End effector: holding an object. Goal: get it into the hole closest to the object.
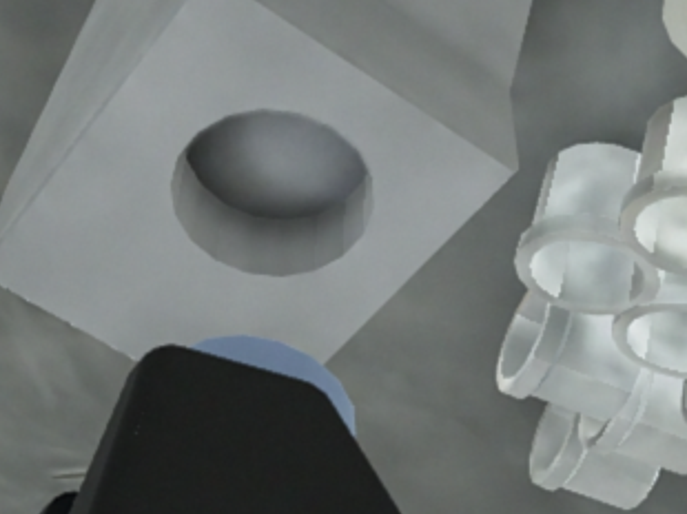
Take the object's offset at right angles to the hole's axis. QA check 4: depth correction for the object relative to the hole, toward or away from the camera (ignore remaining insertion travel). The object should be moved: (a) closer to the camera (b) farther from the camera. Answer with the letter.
b

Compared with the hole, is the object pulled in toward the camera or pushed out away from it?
Pulled in

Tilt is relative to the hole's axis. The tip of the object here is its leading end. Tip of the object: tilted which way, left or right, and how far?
6° to the right

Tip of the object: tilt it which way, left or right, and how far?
6° to the left
